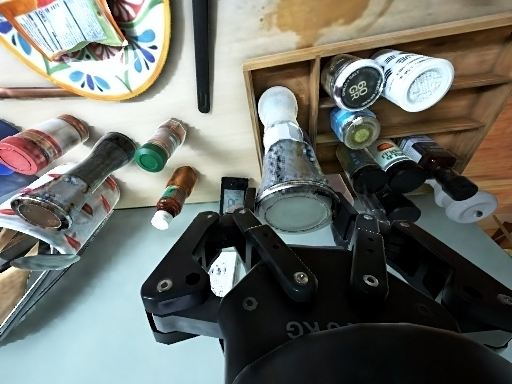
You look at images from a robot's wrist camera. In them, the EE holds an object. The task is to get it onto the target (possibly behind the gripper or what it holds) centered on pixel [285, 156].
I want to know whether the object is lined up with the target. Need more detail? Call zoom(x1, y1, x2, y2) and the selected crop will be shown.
zoom(220, 80, 350, 210)
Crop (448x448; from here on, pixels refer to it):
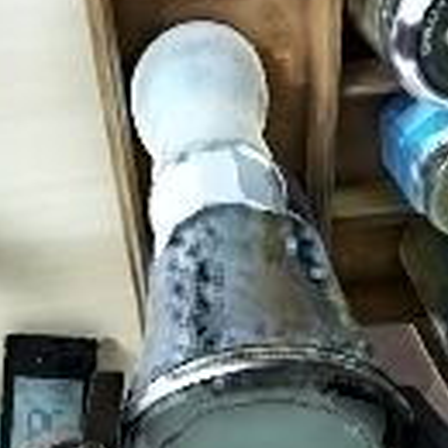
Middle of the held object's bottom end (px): (239, 280)
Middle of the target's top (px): (225, 262)
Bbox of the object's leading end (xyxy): [153, 207, 328, 340]
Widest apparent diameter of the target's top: 139 px
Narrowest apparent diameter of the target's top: 118 px
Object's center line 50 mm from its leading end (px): (256, 425)
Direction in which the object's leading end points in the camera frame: [0.04, -0.76, 0.65]
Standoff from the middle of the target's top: 17.5 mm
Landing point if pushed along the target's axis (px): (233, 249)
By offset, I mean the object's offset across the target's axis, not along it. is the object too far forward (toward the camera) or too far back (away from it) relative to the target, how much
too far forward, 3.7 mm
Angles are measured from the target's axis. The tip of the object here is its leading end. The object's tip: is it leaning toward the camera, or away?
toward
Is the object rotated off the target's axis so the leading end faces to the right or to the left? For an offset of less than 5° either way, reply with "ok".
ok
